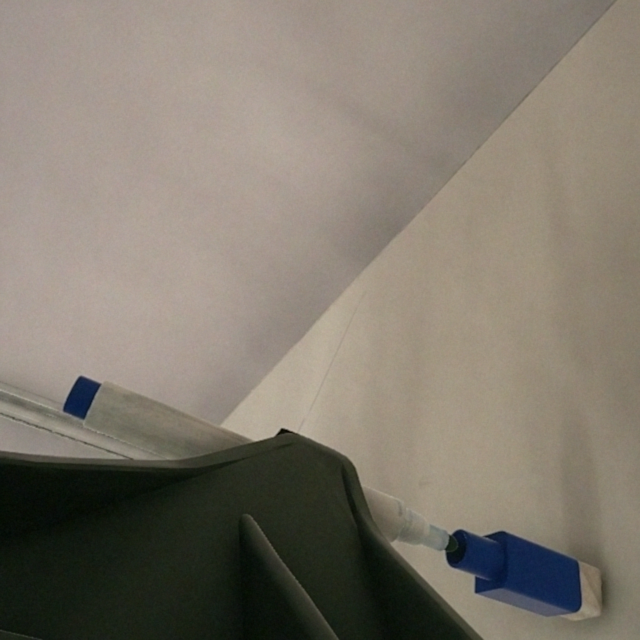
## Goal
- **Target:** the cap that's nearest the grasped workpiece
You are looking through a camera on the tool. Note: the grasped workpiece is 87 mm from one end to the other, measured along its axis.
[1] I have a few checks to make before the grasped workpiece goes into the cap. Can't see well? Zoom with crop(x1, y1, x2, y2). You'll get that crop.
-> crop(370, 460, 550, 640)
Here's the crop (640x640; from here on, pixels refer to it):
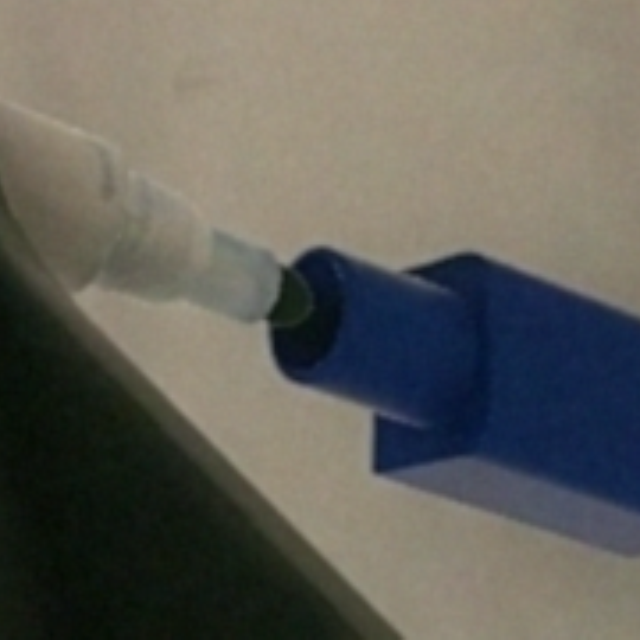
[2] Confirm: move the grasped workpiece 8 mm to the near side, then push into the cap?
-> No. That move goes the wrong way. Tilt the grasped workpiece's back end 4° to the near side, pivoting on its leading end. Shift the grasped workpiece 8 mm to the far side. Then push it straight in.
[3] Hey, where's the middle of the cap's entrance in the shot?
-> (307, 313)
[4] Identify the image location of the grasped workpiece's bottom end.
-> (306, 306)
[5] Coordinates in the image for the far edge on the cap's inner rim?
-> (276, 301)
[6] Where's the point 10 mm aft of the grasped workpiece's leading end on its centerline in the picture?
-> (168, 251)
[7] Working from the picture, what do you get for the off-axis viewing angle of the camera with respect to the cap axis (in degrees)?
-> 55
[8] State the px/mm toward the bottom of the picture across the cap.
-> 15.8
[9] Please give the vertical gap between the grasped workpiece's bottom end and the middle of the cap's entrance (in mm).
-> 6
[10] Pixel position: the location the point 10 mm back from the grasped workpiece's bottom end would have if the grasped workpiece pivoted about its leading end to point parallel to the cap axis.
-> (172, 257)
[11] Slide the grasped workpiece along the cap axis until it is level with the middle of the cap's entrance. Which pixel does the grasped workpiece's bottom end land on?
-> (383, 333)
